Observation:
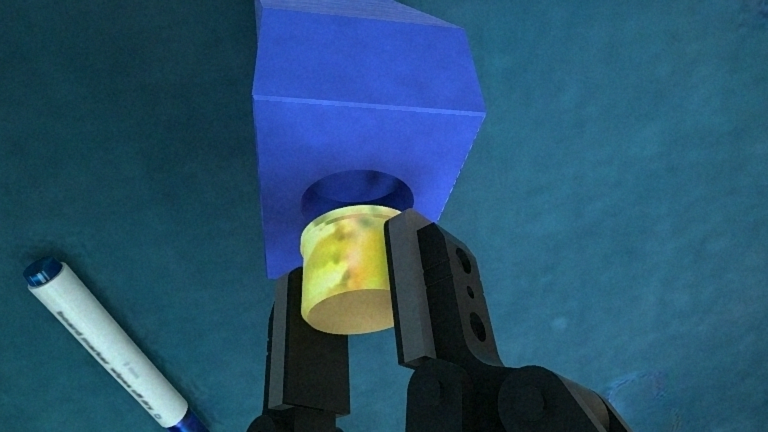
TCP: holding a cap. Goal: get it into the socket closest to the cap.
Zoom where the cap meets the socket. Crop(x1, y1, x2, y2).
crop(240, 100, 490, 350)
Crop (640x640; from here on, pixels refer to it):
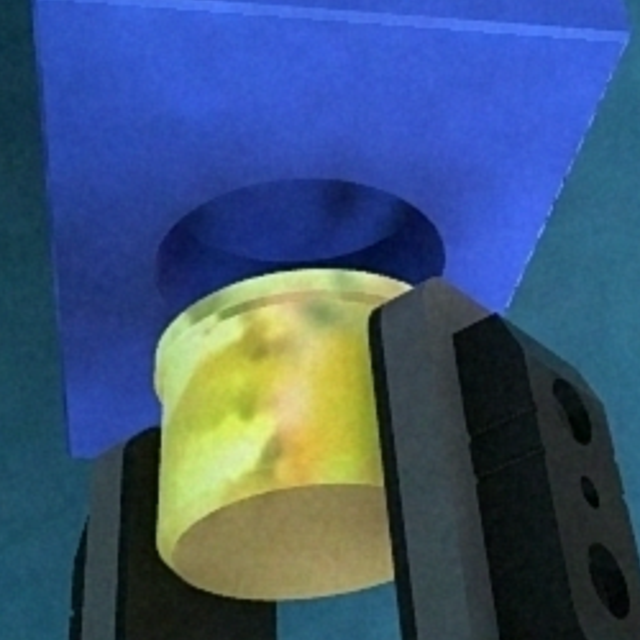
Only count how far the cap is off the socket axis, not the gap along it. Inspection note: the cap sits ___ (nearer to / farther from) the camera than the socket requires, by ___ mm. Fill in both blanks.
Nearer to, 3.7 mm
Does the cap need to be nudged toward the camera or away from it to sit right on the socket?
Away from it
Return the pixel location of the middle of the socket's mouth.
(300,271)
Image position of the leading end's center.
(306,353)
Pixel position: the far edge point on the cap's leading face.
(309,426)
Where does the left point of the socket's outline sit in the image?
(153,277)
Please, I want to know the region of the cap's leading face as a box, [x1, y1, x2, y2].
[156, 266, 455, 425]
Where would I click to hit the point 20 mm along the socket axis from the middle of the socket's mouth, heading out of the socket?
(307,419)
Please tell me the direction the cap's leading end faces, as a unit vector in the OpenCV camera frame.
[-0.08, -0.82, 0.56]
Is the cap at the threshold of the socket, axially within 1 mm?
No
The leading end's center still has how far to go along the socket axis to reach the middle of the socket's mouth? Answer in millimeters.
13.8 mm
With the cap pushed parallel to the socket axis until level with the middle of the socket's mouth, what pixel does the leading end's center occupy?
(302,253)
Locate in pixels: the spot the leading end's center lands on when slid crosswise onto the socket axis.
(305,370)
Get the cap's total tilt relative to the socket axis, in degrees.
1°
